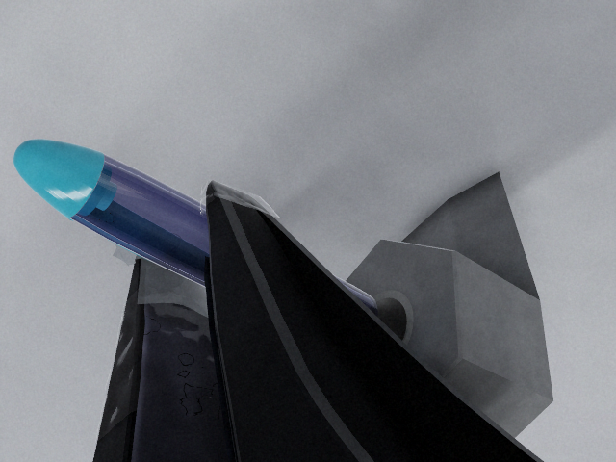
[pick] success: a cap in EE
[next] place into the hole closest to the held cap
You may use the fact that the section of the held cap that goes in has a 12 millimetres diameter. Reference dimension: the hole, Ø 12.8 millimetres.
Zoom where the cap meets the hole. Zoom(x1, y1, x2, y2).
zoom(310, 240, 440, 370)
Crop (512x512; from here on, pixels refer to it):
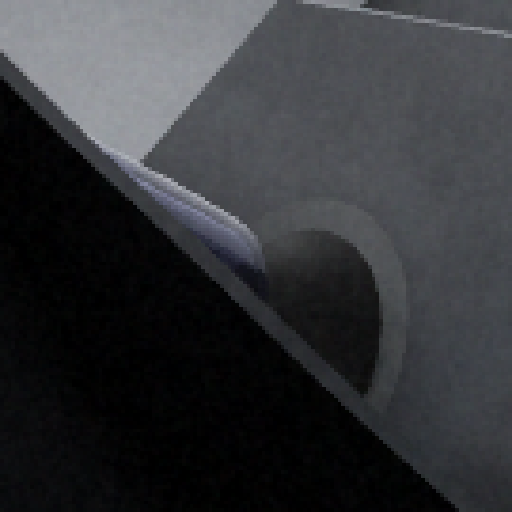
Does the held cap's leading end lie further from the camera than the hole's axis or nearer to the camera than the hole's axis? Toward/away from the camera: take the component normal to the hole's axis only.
further
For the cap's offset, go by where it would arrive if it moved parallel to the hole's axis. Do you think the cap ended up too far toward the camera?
No
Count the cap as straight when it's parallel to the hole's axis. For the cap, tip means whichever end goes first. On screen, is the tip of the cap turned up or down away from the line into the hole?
down
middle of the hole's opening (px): (279, 357)
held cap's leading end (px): (176, 327)
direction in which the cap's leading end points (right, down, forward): [0.73, 0.43, 0.54]
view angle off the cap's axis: 50.9 deg
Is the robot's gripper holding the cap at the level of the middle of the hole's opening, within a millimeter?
no
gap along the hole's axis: 0.3 cm
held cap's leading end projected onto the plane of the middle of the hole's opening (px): (226, 350)
